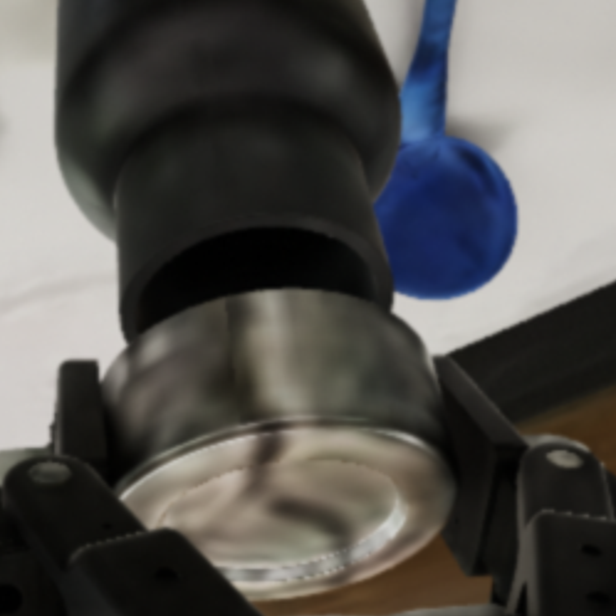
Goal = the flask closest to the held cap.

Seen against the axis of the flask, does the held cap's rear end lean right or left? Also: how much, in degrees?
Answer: 0 degrees
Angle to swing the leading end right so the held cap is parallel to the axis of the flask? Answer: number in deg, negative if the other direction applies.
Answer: 0
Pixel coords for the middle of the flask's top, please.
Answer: (258, 314)
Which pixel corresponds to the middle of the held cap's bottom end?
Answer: (265, 402)
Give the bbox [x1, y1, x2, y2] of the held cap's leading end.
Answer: [94, 286, 432, 489]
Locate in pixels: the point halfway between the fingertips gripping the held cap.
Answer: (251, 400)
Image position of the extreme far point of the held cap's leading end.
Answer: (277, 487)
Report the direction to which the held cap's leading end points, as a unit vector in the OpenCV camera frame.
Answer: [-0.01, -0.78, 0.62]
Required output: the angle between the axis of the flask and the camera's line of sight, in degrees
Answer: 51
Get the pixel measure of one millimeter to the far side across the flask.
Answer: 3.7
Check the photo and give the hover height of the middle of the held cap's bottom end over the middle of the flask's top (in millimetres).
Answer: 17
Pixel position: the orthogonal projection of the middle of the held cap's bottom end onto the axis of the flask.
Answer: (270, 393)
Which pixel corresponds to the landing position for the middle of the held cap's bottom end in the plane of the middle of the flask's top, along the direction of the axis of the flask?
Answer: (254, 323)
